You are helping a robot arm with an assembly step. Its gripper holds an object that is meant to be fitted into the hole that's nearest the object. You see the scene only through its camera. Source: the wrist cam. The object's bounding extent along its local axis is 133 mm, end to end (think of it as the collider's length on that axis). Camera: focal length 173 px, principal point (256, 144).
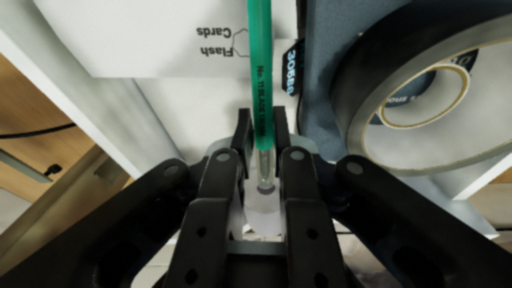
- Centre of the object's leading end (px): (265, 186)
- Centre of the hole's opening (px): (266, 187)
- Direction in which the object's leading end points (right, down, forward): [0.06, 0.79, 0.62]
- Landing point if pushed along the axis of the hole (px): (265, 189)
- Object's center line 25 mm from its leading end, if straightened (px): (264, 167)
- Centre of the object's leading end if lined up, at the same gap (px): (265, 184)

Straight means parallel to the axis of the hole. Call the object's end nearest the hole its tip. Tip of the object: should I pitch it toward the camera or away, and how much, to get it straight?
Away, 5°

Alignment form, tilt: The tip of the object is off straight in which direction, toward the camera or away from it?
The tip is off straight by 5° toward the camera.

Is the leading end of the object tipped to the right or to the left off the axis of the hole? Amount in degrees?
2° left
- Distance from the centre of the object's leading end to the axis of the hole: 2 mm
